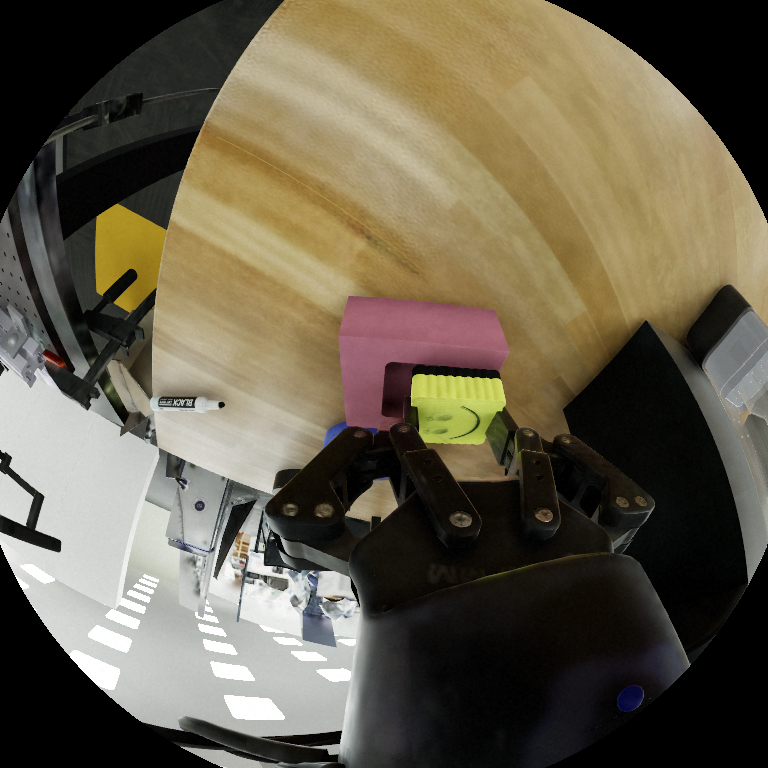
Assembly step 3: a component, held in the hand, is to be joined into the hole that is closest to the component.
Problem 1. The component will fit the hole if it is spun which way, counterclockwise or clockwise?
clockwise

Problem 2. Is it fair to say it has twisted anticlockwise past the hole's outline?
Yes

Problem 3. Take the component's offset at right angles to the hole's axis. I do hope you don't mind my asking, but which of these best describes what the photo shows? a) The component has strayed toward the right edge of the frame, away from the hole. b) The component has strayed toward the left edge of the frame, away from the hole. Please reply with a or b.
a
